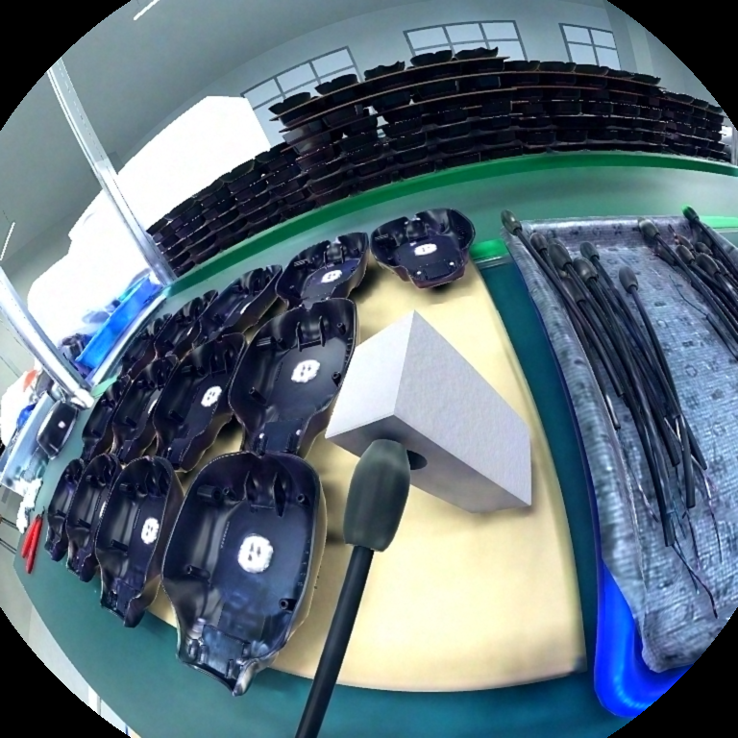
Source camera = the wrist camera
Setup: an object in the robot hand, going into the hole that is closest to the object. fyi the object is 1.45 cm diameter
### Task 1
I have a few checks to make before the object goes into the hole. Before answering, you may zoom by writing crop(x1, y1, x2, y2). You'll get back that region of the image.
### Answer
crop(230, 390, 510, 670)
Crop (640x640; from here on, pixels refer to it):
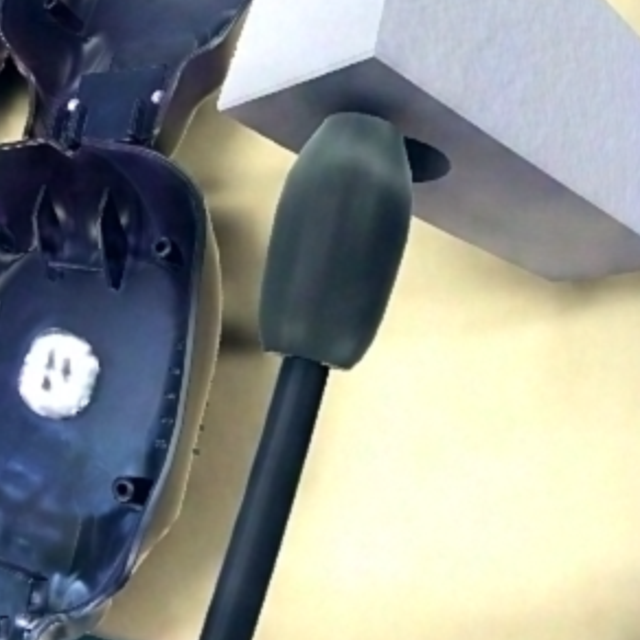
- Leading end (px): (363, 131)
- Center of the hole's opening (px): (391, 159)
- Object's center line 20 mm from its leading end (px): (324, 299)
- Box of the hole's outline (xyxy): [333, 132, 450, 182]
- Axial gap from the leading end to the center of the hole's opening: 1.7 mm
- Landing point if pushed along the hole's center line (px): (366, 117)
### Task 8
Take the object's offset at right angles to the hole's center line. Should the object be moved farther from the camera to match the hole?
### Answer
Yes
